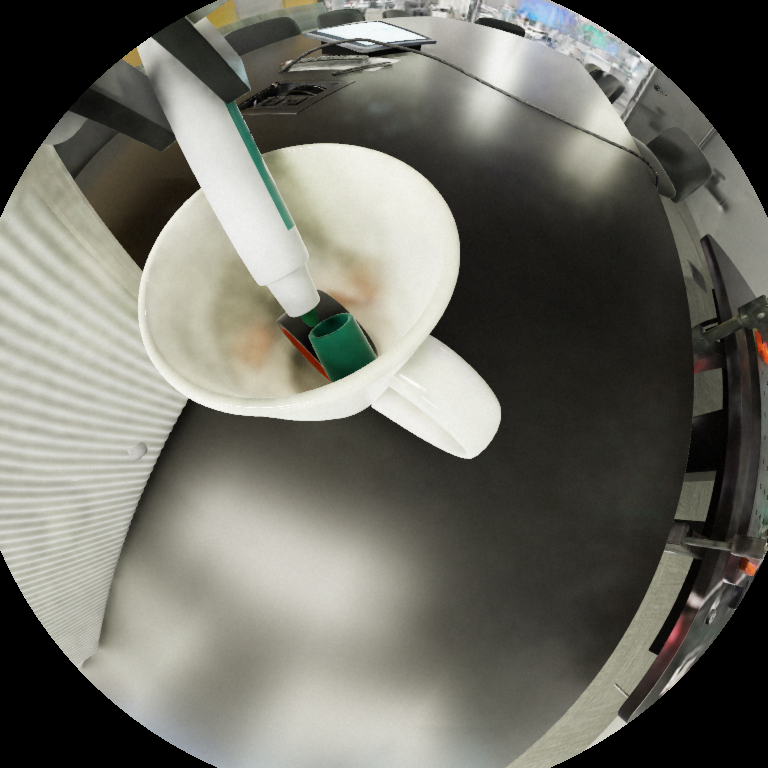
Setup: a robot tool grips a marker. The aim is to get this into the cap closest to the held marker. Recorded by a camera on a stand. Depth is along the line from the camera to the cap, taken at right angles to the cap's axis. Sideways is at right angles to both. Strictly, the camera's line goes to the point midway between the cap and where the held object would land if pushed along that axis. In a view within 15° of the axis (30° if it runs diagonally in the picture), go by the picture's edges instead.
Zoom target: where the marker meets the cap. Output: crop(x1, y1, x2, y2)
crop(190, 160, 410, 380)
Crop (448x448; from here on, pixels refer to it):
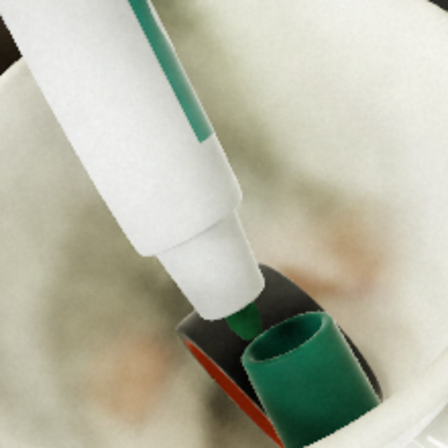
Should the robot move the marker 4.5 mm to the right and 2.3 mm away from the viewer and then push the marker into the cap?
Not yet. Tilt the marker's rear end 2° to the right and 6° away from the viewer, pivoting on its leading end. Then make that move, and push it straight in.
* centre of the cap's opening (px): [285, 336]
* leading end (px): [253, 335]
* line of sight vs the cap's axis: 70°
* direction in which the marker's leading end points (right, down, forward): [0.32, 0.67, 0.67]
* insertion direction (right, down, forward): [0.33, 0.75, 0.58]
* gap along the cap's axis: 3.6 mm
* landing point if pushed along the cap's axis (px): [263, 353]
